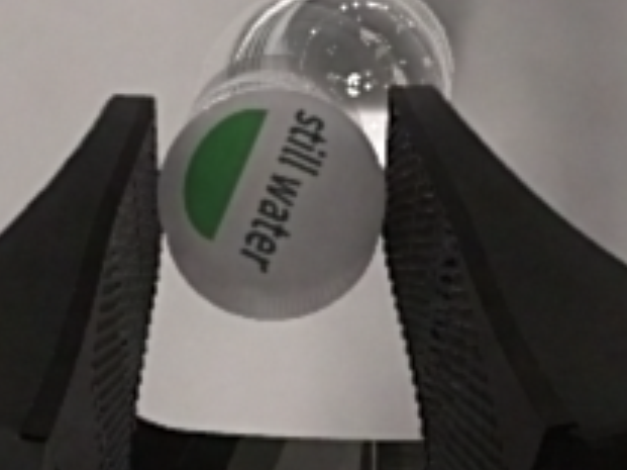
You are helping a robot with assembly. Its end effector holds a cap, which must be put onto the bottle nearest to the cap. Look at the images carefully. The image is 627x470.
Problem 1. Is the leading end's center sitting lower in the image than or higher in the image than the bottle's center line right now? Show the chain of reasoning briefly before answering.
Leading end at (272, 217), bottle at (250, 165)
Gap along the axis ≈ 11.1 mm
Pushed straight on, it lands at (286, 199)
Its miss has a component of 32.8 px toward the bottom of the picture
Scale that way ≈ 6.17 px/mm
Offset = 32.8 / 6.17 = 5.3 mm
Answer: Lower

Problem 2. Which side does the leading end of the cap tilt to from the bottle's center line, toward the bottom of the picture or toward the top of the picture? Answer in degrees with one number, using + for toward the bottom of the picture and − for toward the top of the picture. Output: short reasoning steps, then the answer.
Leading end at (272, 217)
10 mm back along its center line: (271, 191)
If it were straight, that would be at (257, 235)
The difference has a component of 41.5 px toward the top of the picture
At about 7.13 px/mm, that's 41.5 / 7.13 = 5.8 mm
Its rear end leans asin(5.8 / 10) = 35° that way, so its leading end points toward the bottom of the picture
Answer: 35
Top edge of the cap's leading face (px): (274, 121)
